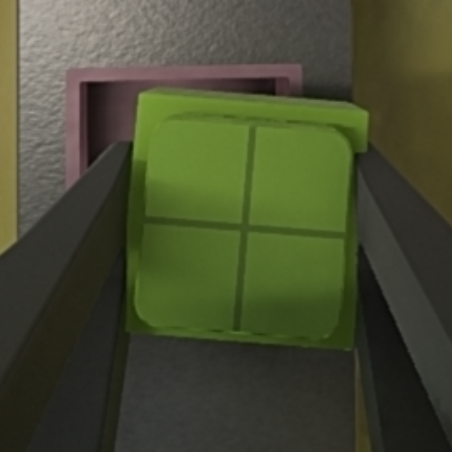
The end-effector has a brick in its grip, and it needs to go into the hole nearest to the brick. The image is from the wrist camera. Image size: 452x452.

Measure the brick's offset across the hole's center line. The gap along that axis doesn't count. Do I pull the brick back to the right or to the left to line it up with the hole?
left
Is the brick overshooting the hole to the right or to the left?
right
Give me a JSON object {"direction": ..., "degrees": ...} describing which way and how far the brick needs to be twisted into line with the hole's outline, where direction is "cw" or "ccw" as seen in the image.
{"direction": "ccw", "degrees": 5}
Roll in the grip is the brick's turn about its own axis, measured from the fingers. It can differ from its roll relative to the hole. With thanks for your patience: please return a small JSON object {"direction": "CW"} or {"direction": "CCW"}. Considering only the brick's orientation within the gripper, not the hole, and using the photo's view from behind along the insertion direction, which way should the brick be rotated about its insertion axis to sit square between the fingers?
{"direction": "CCW"}
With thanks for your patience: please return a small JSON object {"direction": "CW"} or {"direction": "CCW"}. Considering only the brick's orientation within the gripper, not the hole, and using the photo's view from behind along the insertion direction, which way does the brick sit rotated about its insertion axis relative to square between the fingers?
{"direction": "CW"}
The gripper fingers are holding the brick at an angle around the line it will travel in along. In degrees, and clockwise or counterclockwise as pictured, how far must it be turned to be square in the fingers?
5 degrees, counterclockwise
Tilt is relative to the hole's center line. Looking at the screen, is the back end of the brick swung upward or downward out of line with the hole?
upward
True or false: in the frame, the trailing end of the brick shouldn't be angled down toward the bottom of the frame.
False
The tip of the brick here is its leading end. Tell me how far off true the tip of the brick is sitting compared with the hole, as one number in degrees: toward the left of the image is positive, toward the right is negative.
-7°
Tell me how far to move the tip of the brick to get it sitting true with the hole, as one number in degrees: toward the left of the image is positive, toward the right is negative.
7°
